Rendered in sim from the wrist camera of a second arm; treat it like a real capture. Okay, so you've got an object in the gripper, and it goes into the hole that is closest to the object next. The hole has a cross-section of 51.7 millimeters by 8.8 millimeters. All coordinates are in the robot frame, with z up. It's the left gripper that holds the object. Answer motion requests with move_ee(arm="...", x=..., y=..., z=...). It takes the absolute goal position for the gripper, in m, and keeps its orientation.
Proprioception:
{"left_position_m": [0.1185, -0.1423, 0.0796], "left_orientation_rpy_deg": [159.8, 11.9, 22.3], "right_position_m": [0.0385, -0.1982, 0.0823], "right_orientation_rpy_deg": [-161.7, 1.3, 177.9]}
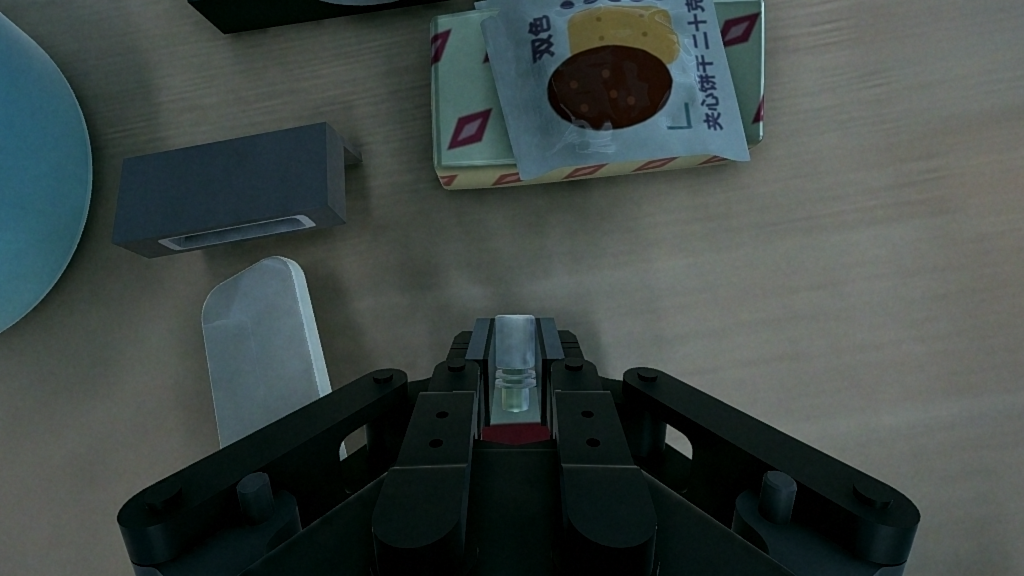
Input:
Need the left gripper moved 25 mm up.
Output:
move_ee(arm="left", x=0.1185, y=-0.1423, z=0.1046)
